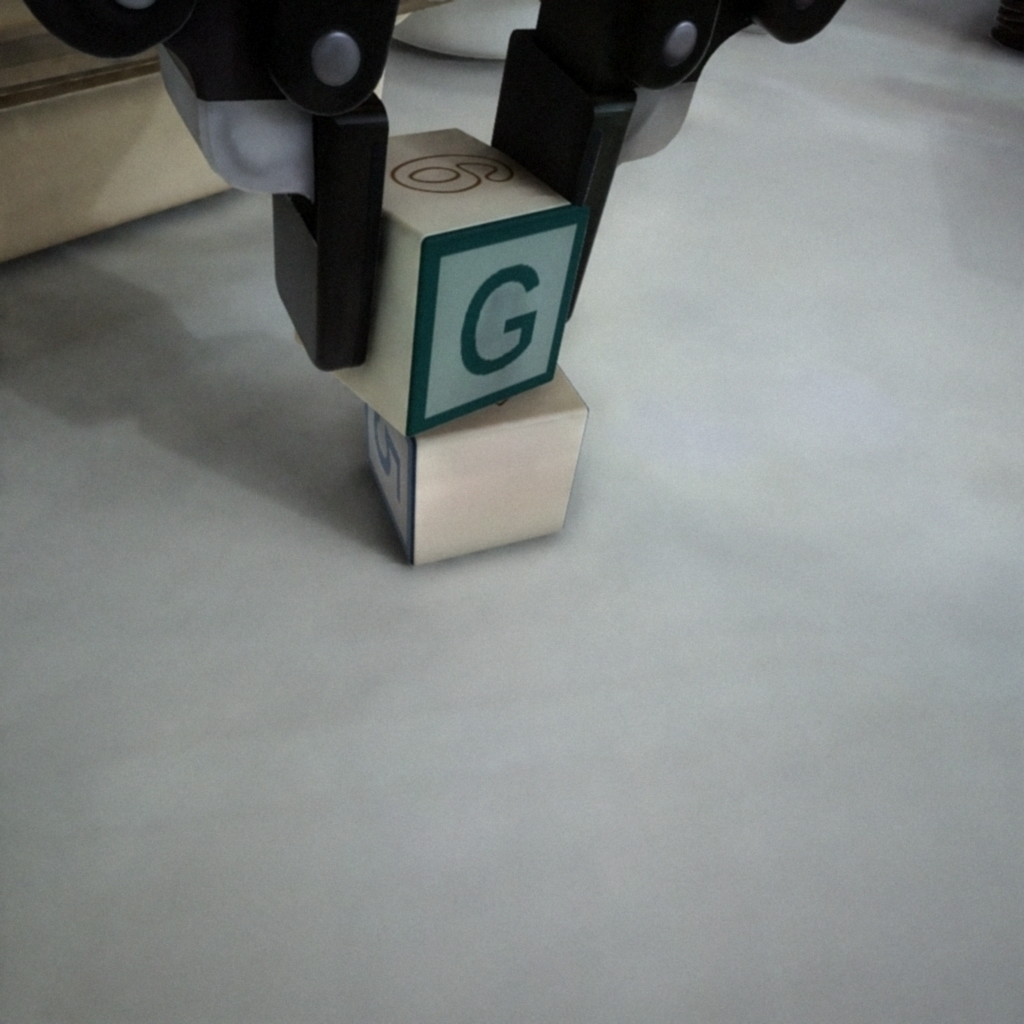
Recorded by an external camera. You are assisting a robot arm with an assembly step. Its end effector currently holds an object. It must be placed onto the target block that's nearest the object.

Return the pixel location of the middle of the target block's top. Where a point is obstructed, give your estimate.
[473, 368]
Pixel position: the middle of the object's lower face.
[425, 362]
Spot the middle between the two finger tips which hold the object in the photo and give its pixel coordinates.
[426, 312]
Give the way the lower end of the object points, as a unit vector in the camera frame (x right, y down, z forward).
[-0.15, 0.73, 0.66]
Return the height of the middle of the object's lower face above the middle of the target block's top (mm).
3.0 mm
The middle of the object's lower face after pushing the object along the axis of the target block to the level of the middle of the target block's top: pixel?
[424, 377]
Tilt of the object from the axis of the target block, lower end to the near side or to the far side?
near side
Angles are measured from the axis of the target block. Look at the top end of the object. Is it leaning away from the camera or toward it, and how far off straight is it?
Away from the camera, 4 degrees
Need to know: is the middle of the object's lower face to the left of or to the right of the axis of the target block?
left
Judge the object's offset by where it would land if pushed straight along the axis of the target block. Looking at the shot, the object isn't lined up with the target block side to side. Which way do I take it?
Right
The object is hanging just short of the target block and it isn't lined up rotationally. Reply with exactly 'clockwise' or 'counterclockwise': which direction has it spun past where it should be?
counterclockwise
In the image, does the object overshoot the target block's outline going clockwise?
No.
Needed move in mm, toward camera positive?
-3.6 mm
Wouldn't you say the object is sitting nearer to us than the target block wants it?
Yes
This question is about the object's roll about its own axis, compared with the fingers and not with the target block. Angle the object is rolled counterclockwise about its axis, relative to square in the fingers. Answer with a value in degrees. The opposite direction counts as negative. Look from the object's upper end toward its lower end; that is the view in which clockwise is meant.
13
